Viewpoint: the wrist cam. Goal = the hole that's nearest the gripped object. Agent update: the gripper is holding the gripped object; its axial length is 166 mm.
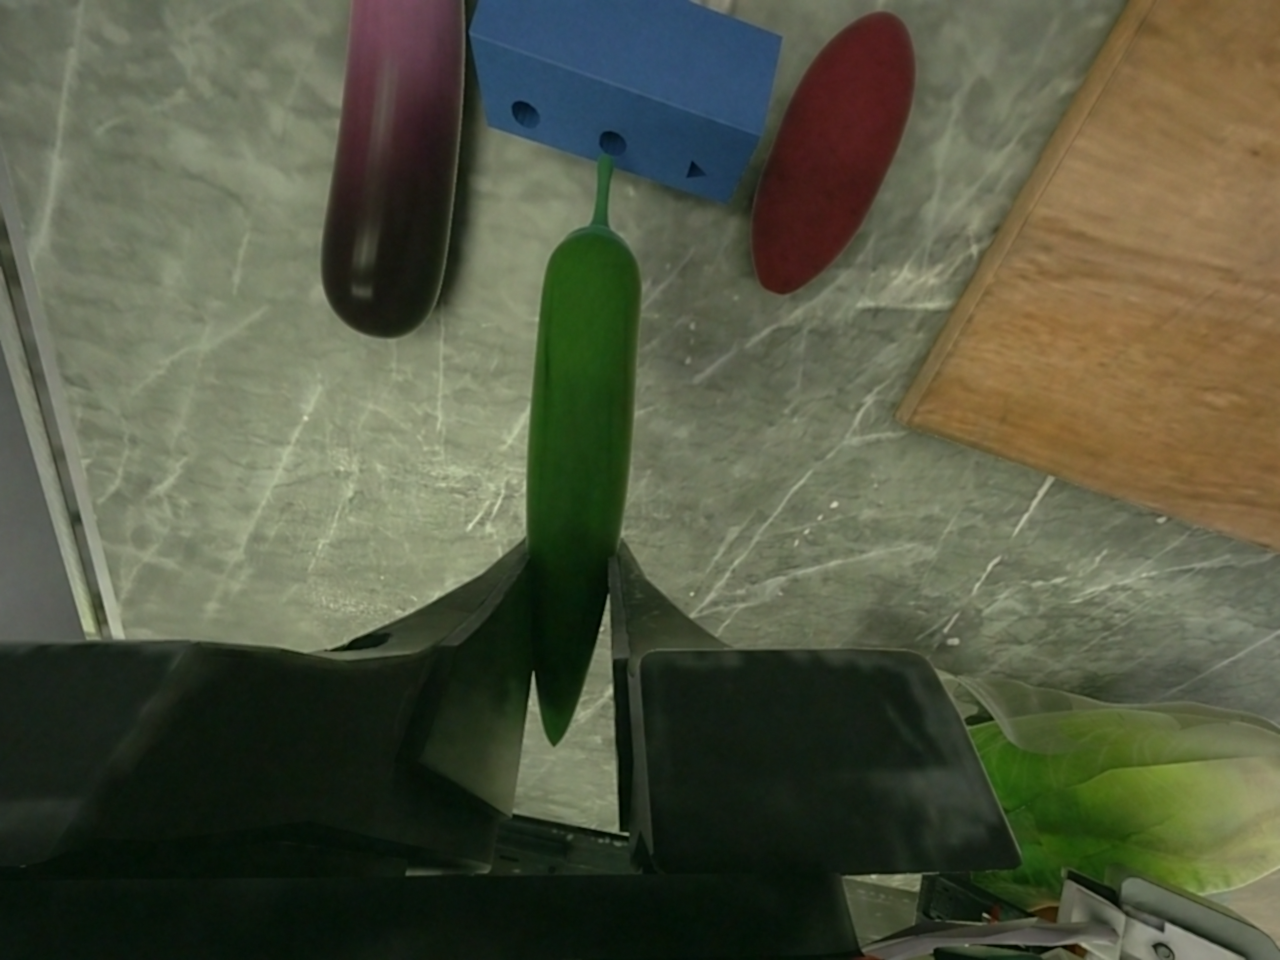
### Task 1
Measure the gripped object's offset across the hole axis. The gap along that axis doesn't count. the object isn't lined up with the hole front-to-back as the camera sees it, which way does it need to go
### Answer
back, away from the camera

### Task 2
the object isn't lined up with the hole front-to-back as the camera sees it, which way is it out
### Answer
forward, toward the camera

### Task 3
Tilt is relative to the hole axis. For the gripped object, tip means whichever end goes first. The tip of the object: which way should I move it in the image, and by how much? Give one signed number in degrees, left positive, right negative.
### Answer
-9°

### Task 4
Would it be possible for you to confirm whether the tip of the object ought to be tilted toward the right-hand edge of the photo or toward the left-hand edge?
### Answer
It ought to be tilted toward the right-hand edge.

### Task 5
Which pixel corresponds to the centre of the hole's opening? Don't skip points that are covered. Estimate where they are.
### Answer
(612, 144)

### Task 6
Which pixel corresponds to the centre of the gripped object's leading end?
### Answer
(605, 159)

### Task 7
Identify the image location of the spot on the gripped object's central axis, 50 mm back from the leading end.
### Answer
(592, 325)

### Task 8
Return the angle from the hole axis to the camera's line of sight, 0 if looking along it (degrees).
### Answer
49°

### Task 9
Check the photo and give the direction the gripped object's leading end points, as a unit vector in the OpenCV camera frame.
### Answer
[0.07, -0.99, 0.10]

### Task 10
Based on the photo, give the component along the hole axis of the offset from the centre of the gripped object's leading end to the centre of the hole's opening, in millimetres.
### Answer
9 mm

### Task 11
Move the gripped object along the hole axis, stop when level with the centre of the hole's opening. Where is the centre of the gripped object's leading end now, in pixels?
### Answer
(612, 133)
